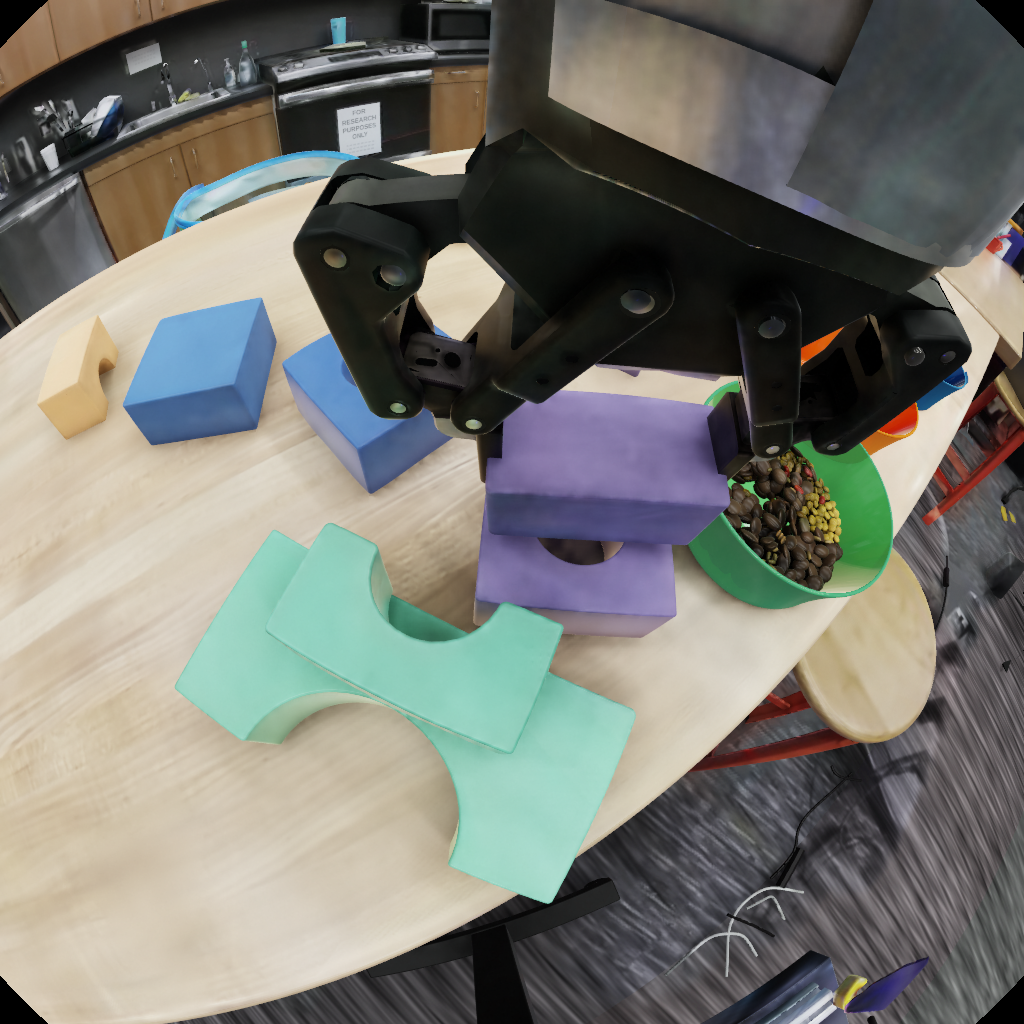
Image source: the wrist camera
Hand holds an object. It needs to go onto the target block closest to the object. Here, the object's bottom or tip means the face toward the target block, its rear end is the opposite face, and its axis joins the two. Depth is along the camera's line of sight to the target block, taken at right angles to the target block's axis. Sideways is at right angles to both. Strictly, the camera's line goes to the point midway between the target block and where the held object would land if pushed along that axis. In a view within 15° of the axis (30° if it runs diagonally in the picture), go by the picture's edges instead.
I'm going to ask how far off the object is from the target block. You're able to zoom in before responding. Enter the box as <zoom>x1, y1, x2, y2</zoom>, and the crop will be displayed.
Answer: <zoom>350, 380, 780, 810</zoom>
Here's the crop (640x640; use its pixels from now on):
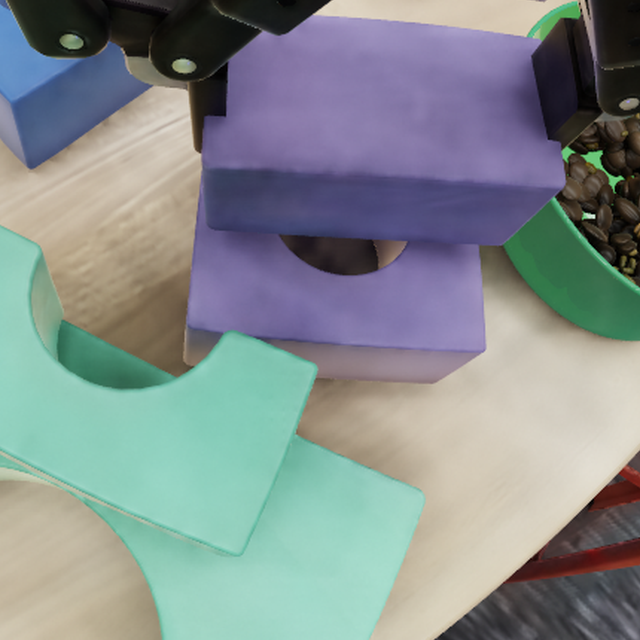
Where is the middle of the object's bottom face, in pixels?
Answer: (360, 168)
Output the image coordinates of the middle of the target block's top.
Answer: (344, 205)
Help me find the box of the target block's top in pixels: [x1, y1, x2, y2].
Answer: [183, 74, 489, 354]
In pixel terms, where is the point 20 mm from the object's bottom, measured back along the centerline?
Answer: (376, 131)
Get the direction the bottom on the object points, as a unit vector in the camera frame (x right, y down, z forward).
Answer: [-0.04, 0.39, 0.92]
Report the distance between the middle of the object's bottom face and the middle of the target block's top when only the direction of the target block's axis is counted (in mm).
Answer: 10 mm
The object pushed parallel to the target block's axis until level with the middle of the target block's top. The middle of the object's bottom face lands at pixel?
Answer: (351, 187)
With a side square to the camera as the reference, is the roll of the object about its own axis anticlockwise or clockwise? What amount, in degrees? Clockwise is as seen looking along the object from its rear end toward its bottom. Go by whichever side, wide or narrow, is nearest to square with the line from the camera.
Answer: anticlockwise, 23°
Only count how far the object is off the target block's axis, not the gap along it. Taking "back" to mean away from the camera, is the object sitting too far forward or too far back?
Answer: too far back
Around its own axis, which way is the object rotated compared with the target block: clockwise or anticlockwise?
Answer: anticlockwise
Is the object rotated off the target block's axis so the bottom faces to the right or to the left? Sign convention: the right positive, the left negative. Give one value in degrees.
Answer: 0
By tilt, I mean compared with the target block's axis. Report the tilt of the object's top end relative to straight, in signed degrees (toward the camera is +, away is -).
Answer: +6°
